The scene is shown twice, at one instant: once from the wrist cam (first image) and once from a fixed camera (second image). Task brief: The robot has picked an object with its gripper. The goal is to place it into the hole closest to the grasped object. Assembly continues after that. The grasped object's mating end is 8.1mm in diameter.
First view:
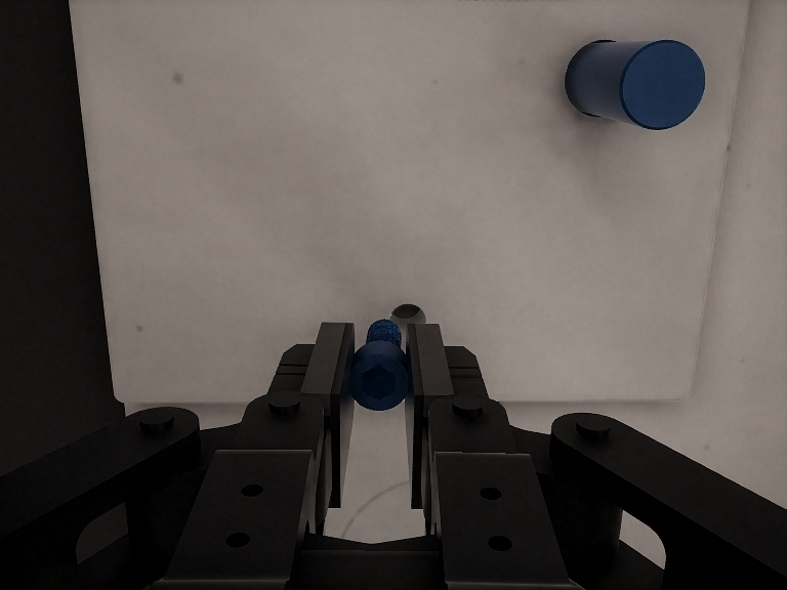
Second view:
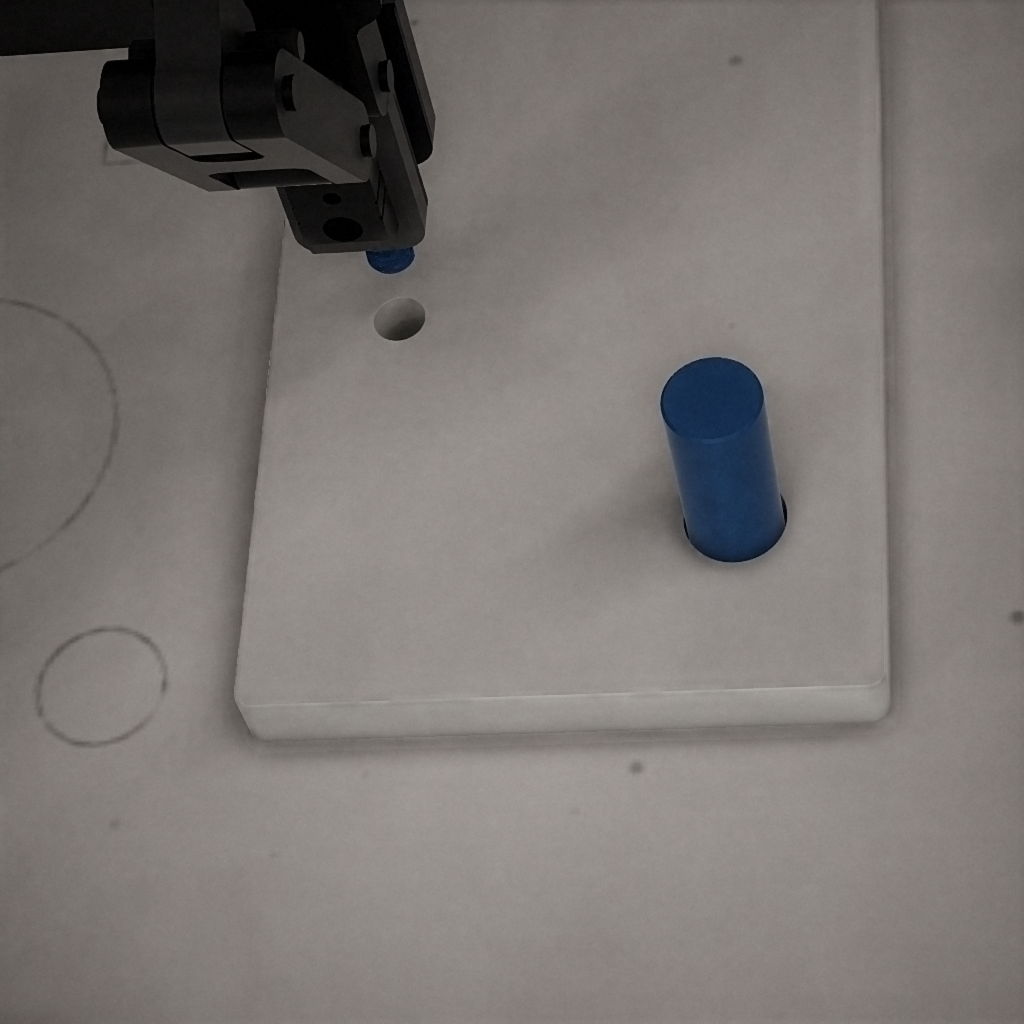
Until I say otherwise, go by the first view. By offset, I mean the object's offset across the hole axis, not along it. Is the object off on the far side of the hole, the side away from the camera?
No

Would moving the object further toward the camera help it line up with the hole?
No

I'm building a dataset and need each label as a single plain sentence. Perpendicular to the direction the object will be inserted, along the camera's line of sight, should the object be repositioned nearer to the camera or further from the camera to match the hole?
It should be repositioned further from the camera.

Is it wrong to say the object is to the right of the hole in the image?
Yes

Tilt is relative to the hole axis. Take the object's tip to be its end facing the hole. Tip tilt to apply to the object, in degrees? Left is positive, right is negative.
+4°

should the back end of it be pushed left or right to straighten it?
right
